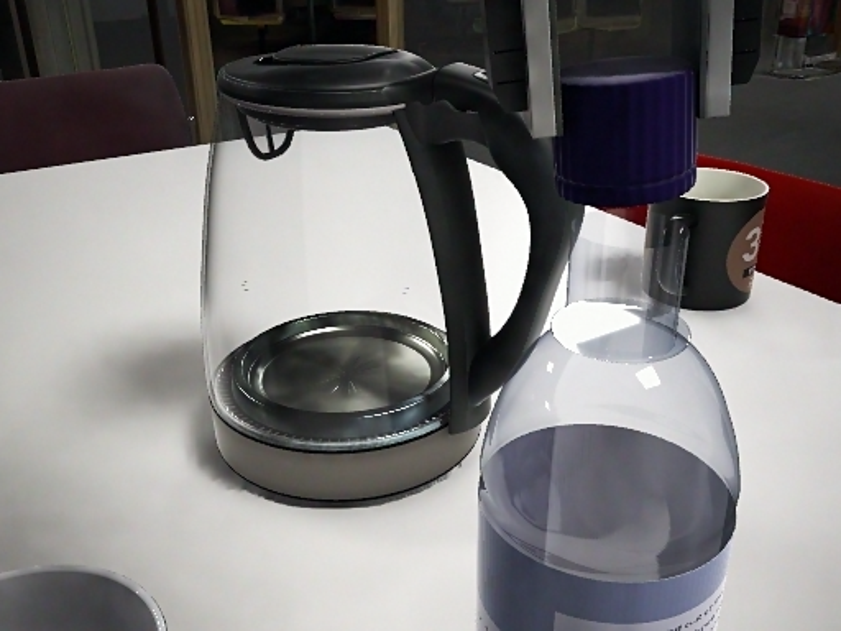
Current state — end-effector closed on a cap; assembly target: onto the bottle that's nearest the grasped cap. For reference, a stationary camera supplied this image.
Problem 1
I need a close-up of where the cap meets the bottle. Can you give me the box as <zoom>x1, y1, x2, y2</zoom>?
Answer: <zoom>390, 50, 790, 450</zoom>
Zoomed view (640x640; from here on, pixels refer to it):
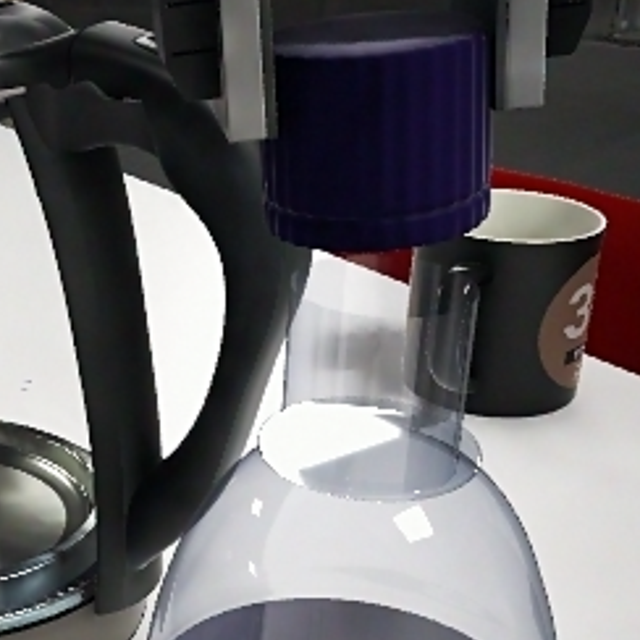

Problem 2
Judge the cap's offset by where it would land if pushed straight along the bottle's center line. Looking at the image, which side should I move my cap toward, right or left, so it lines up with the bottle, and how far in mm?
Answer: Right, 1.9 mm

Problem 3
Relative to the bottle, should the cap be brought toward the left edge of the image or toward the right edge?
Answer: It should be brought toward the right edge.

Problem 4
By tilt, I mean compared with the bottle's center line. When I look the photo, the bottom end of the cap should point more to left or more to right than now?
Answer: left

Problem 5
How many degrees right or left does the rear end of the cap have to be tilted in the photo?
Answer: 6° right.

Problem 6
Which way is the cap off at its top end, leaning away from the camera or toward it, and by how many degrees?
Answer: Toward the camera, 2°

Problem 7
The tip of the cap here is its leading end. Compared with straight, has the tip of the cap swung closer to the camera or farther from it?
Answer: farther

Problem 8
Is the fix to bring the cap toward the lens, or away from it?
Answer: Toward the lens, 5.7 mm.

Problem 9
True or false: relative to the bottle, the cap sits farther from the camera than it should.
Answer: True
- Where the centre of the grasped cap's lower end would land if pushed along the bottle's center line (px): (356, 422)
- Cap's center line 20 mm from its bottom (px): (371, 69)
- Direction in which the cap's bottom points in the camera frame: [0.13, 0.89, 0.43]
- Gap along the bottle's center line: 0.0308 m
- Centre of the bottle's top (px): (368, 441)
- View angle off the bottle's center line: 64°
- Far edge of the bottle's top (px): (372, 396)
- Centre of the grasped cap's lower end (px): (375, 218)
